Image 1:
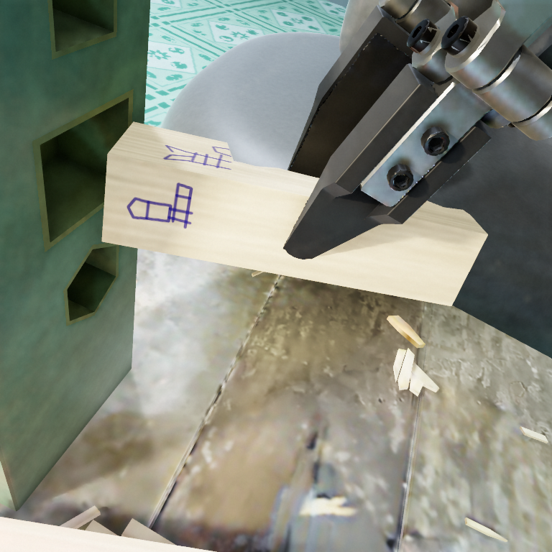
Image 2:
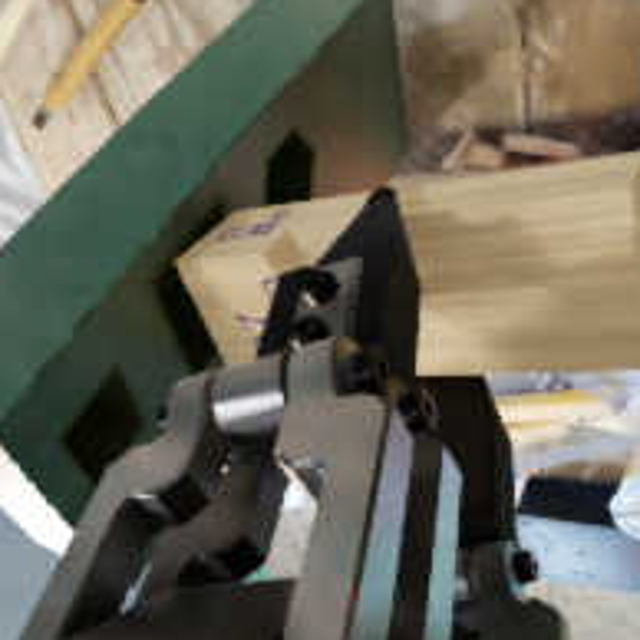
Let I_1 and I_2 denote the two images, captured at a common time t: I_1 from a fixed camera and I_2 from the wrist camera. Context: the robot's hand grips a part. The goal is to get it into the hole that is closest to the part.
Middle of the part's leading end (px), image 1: (118, 178)
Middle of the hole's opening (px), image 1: (90, 168)
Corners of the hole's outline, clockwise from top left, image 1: (39, 145), (128, 97), (126, 185), (50, 242)
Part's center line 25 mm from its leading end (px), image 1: (208, 197)
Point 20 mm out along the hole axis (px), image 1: (154, 196)
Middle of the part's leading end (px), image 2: (232, 289)
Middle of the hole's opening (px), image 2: (207, 292)
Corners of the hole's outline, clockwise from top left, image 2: (220, 200), (252, 299), (196, 379), (152, 283)
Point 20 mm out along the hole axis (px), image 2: (277, 312)
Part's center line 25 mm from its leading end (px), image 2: (312, 285)
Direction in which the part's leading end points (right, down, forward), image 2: [-0.83, 0.15, 0.54]
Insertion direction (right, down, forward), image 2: [-0.92, -0.15, 0.37]
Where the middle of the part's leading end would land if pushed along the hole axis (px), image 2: (207, 282)
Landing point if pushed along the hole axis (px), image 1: (95, 168)

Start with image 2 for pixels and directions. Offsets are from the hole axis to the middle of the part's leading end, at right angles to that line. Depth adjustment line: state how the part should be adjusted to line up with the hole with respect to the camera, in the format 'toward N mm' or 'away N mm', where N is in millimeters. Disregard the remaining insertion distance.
away 1.1 mm

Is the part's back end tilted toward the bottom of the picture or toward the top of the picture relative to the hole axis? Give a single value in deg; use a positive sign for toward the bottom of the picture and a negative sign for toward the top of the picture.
-13

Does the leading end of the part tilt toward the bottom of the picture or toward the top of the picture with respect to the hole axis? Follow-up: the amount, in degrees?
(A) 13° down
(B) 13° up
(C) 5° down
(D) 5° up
A

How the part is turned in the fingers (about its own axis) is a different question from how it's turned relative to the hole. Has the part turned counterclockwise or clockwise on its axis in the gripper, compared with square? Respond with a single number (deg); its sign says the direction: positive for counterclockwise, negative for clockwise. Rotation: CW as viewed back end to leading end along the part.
-11

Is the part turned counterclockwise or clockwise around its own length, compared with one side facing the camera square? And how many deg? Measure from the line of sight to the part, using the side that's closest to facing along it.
Counterclockwise, 30°

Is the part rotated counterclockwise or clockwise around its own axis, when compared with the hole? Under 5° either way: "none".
Clockwise

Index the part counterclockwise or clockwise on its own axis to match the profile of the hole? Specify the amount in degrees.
Counterclockwise, 12°

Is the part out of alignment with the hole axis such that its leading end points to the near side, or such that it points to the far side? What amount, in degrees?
Far side, 17°

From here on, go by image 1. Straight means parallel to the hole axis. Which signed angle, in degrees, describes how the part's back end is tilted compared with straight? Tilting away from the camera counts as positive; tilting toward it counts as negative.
+17°

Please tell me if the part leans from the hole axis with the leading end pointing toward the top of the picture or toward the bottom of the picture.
Down

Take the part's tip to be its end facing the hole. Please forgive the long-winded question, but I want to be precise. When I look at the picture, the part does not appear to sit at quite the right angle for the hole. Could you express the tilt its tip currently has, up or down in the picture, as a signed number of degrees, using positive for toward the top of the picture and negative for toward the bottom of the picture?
-12°
